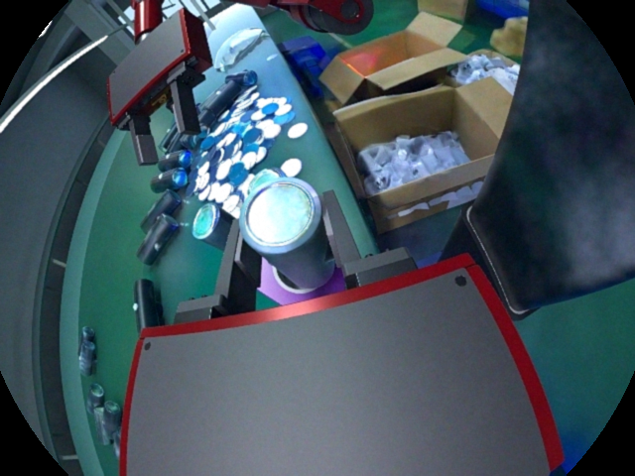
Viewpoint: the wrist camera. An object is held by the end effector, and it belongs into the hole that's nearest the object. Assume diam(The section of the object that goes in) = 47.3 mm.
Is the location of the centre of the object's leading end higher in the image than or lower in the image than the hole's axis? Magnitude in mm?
Lower, 0.5 mm

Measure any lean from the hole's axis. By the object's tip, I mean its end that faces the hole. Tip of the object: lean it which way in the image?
Left

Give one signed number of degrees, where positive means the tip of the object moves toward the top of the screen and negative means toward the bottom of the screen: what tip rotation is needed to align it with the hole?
6
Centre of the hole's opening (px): [300, 264]
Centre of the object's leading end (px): [310, 264]
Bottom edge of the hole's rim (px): [299, 289]
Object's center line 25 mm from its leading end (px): [305, 257]
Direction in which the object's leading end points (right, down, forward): [0.13, 0.36, 0.92]
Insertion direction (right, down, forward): [0.06, 0.26, 0.96]
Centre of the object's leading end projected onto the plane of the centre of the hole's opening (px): [310, 265]
